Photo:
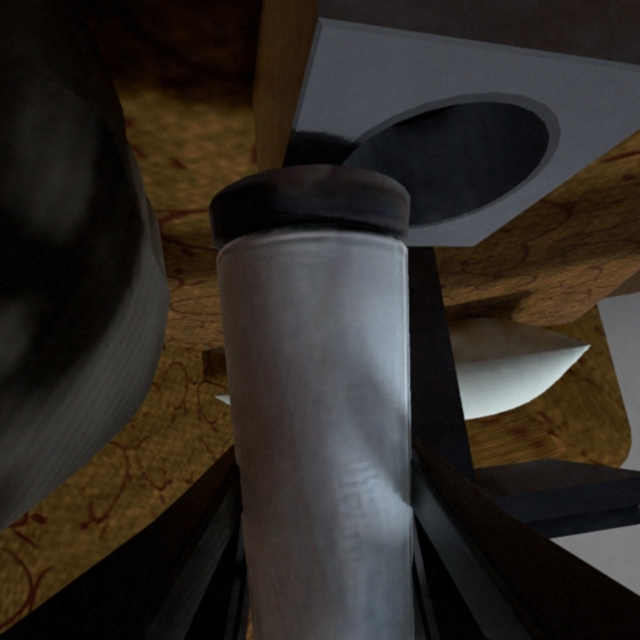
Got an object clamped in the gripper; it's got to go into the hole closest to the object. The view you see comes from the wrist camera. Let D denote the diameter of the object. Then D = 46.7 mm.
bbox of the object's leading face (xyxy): [208, 162, 409, 246]
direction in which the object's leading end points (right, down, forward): [-0.06, -0.99, 0.14]
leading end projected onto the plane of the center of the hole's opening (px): (308, 195)
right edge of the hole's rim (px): (543, 157)
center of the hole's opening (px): (433, 179)
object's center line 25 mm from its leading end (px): (316, 318)
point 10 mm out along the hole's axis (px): (441, 217)
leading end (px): (310, 214)
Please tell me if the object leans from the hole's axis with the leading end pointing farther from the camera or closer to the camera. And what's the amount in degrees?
5° closer
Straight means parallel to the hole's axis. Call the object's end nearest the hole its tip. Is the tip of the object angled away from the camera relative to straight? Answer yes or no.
no
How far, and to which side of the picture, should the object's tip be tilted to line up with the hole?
3° to the left
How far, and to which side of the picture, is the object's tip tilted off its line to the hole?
3° to the right
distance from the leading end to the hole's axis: 30.2 mm
